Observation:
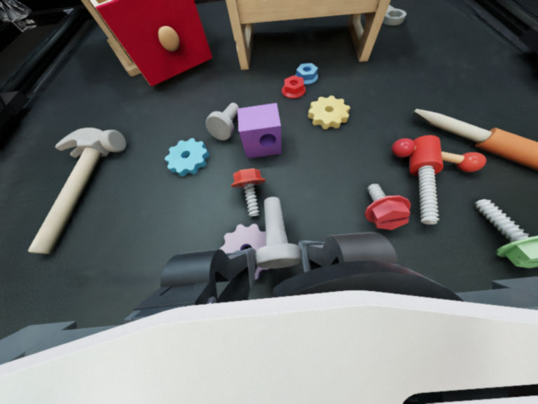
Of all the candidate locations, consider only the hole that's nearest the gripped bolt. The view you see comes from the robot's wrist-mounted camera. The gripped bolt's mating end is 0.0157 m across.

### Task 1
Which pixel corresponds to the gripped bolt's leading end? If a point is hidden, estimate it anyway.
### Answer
(271, 201)

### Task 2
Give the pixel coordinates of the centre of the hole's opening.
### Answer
(267, 140)

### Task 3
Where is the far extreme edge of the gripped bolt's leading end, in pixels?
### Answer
(272, 205)

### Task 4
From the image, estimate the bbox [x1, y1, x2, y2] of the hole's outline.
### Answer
[259, 133, 276, 146]

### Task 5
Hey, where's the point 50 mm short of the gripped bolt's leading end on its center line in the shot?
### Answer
(278, 257)

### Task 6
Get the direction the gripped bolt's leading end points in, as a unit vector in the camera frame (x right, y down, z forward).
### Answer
[-0.09, -0.85, 0.52]

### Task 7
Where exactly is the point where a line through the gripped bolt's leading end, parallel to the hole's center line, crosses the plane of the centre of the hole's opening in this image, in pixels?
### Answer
(264, 137)

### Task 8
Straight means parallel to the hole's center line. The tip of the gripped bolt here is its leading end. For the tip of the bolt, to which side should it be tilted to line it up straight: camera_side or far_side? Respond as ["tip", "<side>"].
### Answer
["tip", "camera_side"]
